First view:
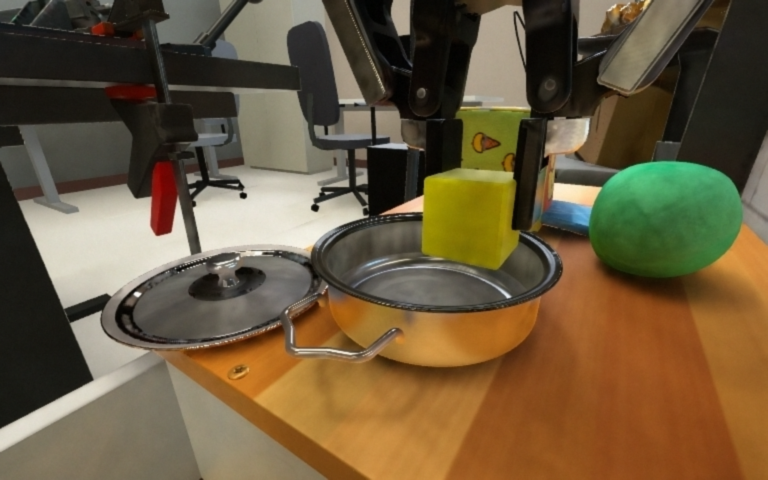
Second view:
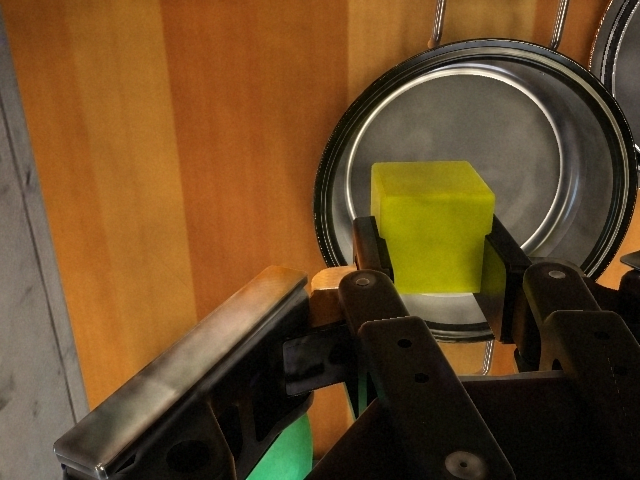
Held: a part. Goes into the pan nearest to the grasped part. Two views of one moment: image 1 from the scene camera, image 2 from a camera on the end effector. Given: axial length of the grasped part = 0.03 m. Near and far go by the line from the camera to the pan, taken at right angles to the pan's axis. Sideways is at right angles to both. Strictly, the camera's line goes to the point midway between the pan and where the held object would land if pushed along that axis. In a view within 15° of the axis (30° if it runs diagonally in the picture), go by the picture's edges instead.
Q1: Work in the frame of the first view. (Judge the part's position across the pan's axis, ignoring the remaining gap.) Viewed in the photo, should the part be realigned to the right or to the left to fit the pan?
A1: Left

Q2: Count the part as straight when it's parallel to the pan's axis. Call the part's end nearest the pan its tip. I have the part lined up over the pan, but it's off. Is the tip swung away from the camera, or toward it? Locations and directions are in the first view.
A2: Toward the camera.

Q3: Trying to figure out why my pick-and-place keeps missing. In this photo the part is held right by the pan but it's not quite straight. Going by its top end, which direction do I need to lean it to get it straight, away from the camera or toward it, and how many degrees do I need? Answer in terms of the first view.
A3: Toward the camera, 2°

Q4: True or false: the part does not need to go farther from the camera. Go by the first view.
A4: False

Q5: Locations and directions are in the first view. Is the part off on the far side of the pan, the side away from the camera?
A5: No

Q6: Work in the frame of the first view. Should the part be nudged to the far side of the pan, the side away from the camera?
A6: Yes
